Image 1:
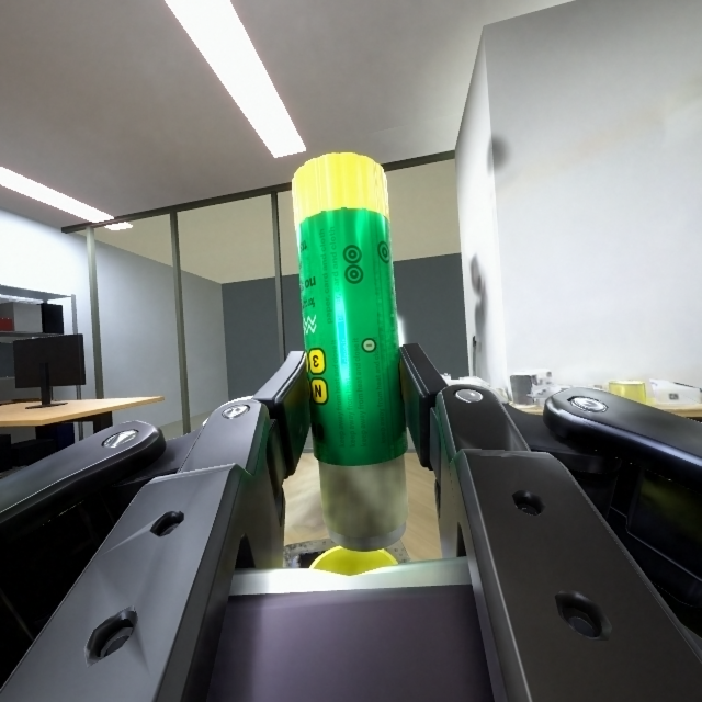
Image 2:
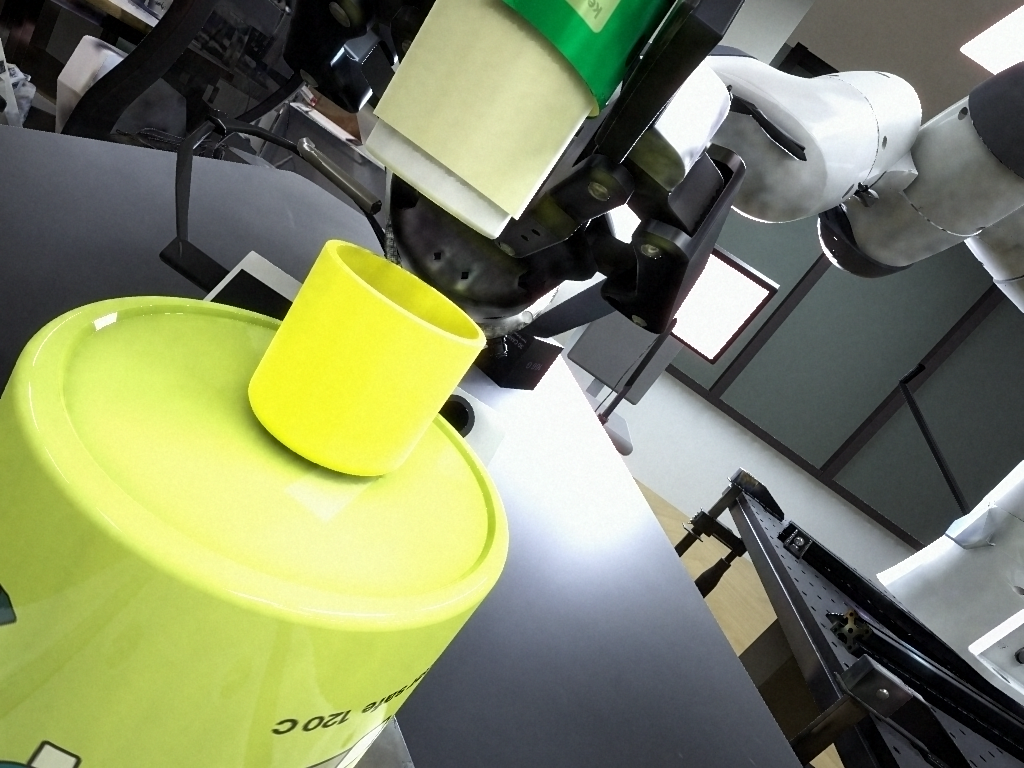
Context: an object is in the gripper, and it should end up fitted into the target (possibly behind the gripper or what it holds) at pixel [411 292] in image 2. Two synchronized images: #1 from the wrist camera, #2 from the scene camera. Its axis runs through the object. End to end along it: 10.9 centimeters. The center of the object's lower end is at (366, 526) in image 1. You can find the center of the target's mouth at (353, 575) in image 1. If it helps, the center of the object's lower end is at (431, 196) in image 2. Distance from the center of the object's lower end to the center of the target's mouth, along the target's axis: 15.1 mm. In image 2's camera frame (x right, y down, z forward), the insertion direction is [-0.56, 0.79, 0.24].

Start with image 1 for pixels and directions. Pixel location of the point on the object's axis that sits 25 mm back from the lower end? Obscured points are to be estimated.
(360, 447)

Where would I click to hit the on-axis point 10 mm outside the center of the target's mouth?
(351, 543)

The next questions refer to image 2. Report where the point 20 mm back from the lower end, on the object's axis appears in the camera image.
(501, 83)

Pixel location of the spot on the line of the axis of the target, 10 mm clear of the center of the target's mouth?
(442, 242)

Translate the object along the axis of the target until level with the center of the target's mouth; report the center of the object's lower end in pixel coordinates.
(384, 274)

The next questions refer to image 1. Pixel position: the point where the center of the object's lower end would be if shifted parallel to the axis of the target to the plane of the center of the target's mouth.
(370, 574)

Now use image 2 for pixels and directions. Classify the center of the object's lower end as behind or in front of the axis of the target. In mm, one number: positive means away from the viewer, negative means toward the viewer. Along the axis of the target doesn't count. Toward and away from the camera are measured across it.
0.7

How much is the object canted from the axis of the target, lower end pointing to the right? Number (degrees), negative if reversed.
-1

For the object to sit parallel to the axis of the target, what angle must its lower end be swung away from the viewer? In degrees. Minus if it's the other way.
0

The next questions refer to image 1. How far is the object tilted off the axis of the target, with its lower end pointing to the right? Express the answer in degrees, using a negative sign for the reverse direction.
1
